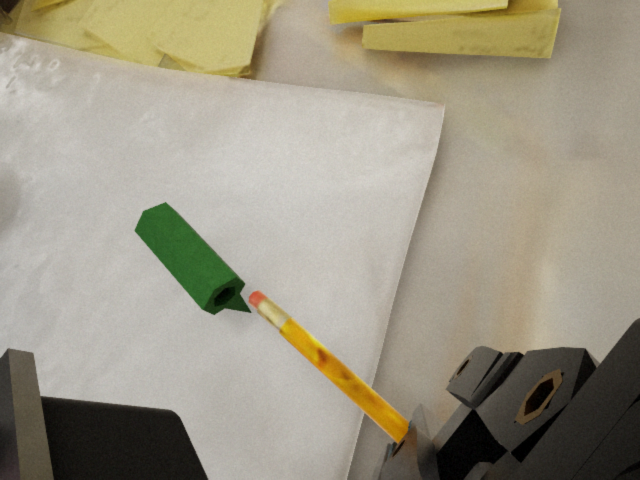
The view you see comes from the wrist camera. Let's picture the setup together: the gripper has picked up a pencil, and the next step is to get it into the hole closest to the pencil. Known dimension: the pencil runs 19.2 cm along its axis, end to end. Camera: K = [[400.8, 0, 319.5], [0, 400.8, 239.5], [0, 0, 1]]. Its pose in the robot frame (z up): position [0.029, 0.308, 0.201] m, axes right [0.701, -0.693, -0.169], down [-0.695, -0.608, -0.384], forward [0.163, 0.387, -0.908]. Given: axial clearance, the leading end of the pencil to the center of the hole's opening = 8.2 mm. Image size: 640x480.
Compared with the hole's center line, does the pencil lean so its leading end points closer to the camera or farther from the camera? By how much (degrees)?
3.2° closer
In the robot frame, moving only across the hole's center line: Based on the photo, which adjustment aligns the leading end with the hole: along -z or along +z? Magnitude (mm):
0 mm
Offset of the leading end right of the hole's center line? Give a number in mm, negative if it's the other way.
8
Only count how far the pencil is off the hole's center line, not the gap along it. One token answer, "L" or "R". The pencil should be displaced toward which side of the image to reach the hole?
L
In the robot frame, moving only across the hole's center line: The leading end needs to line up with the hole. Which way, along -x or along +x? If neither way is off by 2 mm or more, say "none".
-x
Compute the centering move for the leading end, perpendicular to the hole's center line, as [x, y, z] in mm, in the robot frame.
[-8.5, 0.0, 0.1]
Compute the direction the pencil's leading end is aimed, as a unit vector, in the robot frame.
[-0.06, 1.00, 0.06]
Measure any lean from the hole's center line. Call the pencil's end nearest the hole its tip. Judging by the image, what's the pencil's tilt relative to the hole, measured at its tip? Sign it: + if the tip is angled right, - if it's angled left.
-3.9°
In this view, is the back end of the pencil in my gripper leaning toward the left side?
No
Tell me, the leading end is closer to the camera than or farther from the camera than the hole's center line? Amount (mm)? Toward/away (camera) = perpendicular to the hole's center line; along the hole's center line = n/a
1 mm closer
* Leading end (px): (252, 295)
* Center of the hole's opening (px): (225, 296)
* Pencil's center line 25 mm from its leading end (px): (296, 335)
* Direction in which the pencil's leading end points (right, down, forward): [-0.74, -0.59, 0.32]
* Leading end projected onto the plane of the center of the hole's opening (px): (240, 281)
